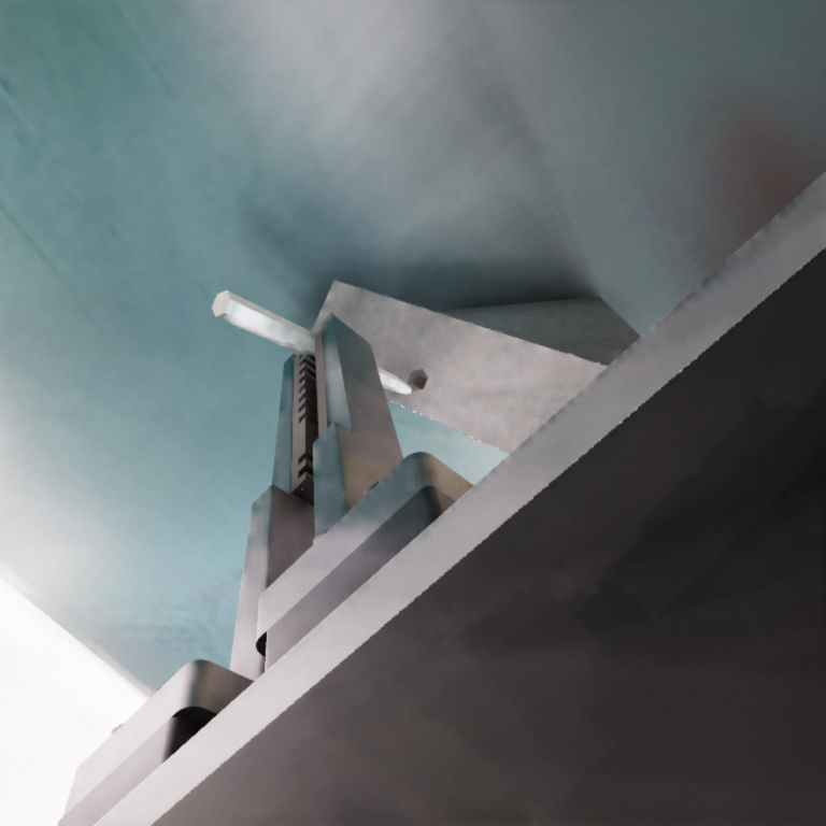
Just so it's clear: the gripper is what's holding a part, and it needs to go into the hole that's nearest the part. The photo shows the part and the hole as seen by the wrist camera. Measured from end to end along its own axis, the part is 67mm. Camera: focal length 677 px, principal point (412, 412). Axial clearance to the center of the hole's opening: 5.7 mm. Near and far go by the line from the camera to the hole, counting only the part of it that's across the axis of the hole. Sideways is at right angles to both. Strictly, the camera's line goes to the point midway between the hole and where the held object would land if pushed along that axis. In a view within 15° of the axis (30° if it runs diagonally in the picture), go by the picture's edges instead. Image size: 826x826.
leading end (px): (408, 390)
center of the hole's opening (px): (417, 380)
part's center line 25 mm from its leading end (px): (352, 364)
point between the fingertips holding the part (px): (327, 355)
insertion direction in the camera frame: [0.56, 0.24, 0.79]
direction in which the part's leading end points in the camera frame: [0.56, 0.24, 0.79]
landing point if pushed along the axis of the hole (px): (419, 395)
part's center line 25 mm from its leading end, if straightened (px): (352, 363)
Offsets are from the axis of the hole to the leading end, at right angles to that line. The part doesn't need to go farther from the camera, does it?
Yes, it does.
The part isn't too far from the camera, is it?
No, it isn't.
